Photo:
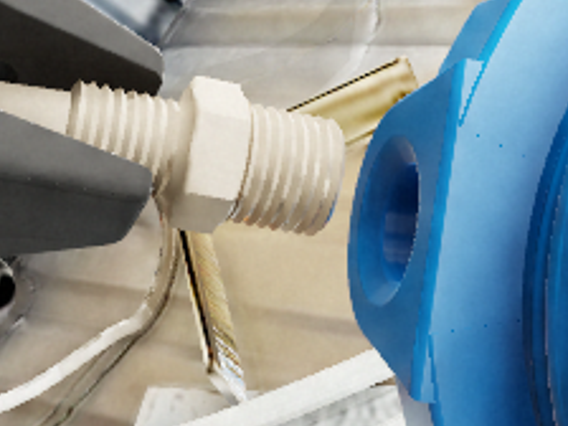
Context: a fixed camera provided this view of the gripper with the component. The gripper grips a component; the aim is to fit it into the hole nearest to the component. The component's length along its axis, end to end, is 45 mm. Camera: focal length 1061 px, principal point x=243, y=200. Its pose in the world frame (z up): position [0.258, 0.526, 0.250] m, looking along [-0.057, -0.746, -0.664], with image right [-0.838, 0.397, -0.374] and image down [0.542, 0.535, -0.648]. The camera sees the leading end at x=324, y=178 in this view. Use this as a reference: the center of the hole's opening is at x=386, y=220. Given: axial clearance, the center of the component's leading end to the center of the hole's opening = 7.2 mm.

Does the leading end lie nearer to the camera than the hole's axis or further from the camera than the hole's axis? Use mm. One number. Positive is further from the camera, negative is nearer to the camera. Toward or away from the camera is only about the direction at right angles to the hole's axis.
1.8

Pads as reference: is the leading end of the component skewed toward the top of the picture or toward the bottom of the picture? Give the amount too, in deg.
0 degrees

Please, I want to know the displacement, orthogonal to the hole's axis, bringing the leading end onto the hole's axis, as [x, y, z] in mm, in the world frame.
[2.2, 3.2, -1.2]

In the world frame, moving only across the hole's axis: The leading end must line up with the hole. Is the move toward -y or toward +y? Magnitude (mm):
+y, 3.2 mm

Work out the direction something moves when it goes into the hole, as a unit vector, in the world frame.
[-0.75, 0.31, -0.58]

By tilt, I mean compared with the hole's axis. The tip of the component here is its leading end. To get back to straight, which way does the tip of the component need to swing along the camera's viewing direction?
Toward the camera

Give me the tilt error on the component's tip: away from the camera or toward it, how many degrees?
Away from the camera, 3°

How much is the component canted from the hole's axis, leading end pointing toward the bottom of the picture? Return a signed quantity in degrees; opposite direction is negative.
2

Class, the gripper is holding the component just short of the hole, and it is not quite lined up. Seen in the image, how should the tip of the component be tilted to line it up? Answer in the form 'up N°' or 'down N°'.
up 2°

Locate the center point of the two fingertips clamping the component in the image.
x=148, y=150

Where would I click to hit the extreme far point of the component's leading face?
x=306, y=176

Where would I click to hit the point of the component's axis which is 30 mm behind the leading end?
x=56, y=127

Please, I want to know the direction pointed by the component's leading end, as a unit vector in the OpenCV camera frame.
[0.95, 0.17, 0.25]

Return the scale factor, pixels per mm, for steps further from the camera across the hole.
3.0

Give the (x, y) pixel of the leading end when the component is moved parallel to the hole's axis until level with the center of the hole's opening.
x=385, y=187

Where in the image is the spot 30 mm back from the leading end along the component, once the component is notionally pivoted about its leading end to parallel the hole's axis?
x=54, y=139

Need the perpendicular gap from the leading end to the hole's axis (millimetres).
4.1 mm

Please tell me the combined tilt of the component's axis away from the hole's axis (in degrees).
4 degrees
